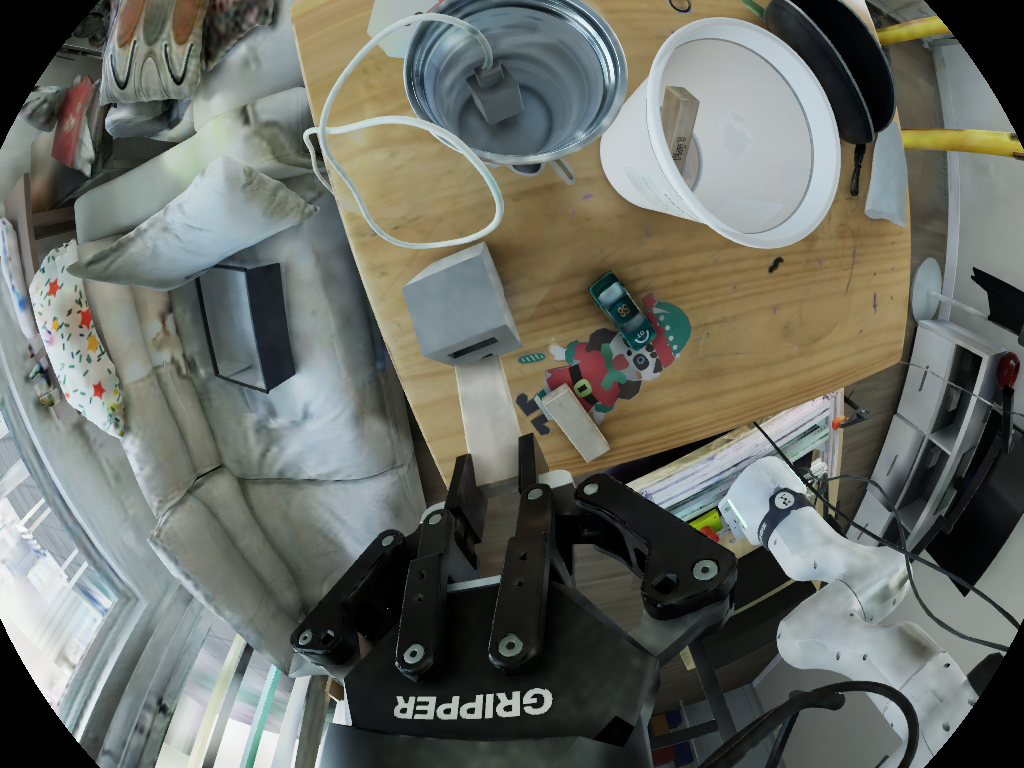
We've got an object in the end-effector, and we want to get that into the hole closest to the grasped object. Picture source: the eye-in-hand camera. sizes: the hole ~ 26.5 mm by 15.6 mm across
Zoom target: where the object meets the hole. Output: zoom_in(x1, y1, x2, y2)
zoom_in(380, 320, 590, 530)
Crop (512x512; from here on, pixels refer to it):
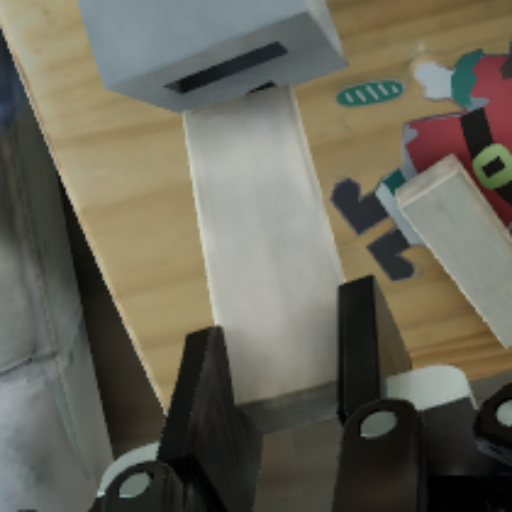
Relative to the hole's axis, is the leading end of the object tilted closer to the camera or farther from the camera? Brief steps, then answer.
If it were straight, the object would be seen about 81° from end-on
It's seen about 45° from end-on
Its rear end leans 81 - 45 = 36° closer to the camera, so its leading end points farther from the camera
So: farther
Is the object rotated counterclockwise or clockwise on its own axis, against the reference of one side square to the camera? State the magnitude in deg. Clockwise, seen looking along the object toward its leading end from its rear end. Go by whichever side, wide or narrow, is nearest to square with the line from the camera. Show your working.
Across its leading end, its midline runs from (189, 131) to (296, 103)
Square to the camera, that would run from (188, 128) to (296, 105)
So it's rolled about 4° counterclockwise
So: counterclockwise, 4 deg
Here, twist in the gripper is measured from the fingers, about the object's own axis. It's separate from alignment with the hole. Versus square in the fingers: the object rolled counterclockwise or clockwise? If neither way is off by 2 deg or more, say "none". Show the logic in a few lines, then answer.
Across its leading end, its midline runs from (189, 131) to (296, 103)
Square in the fingers, that would run from (192, 137) to (293, 96)
So it's rolled about 11° clockwise
So: clockwise
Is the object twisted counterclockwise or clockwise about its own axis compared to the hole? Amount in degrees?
clockwise, 10 deg
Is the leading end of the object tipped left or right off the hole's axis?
right
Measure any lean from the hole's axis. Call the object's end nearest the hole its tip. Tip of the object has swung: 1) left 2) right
2
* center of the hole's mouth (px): (227, 68)
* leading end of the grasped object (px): (242, 117)
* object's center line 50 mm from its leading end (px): (280, 293)
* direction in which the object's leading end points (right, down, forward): [-0.20, -0.72, 0.67]
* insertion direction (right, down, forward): [-0.34, -0.94, 0.09]
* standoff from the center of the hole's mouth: 9.3 mm
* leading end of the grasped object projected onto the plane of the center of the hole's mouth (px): (229, 79)
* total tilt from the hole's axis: 37 deg
